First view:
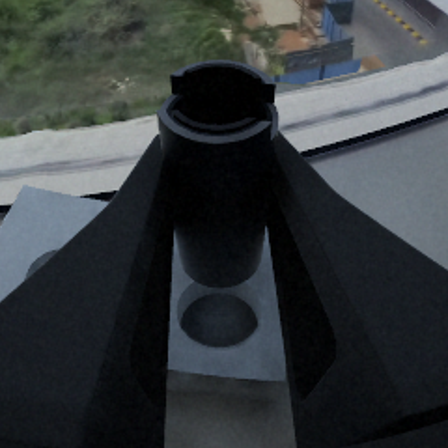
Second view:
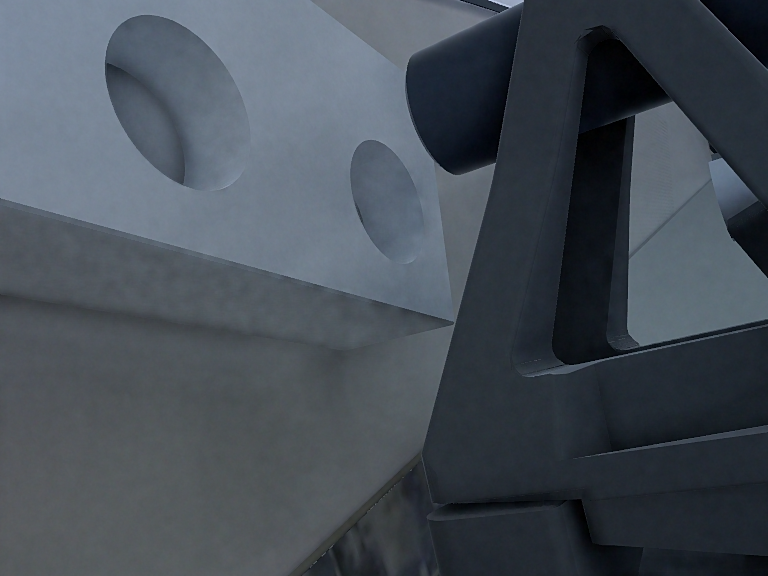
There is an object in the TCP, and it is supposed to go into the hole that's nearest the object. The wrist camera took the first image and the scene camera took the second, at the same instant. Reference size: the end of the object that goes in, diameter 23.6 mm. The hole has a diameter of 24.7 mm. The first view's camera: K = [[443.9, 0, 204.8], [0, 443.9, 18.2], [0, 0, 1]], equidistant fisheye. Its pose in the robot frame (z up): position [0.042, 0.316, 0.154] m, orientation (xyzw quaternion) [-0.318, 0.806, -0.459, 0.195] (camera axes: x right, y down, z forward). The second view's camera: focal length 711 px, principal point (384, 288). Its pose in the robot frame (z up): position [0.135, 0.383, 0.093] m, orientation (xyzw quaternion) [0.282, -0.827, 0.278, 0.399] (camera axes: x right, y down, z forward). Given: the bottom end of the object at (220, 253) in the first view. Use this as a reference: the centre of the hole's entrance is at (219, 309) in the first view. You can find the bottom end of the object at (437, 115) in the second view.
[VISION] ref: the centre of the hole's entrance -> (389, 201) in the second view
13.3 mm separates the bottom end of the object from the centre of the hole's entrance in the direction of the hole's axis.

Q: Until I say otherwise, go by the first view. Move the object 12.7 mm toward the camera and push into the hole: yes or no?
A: Yes. It's already straight, so go ahead.
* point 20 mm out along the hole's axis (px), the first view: (219, 281)
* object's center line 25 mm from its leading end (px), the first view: (219, 205)
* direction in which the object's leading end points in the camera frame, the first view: [0.03, 0.85, 0.52]
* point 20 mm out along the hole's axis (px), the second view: (482, 167)
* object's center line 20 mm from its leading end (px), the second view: (538, 74)
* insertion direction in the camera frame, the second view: [-0.82, 0.23, 0.53]
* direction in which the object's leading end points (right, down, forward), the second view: [-0.82, 0.22, 0.54]
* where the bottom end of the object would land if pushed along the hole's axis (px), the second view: (379, 139)
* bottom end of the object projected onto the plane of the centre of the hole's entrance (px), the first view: (220, 273)

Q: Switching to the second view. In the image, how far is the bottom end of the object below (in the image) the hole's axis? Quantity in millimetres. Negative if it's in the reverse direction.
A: -11.7
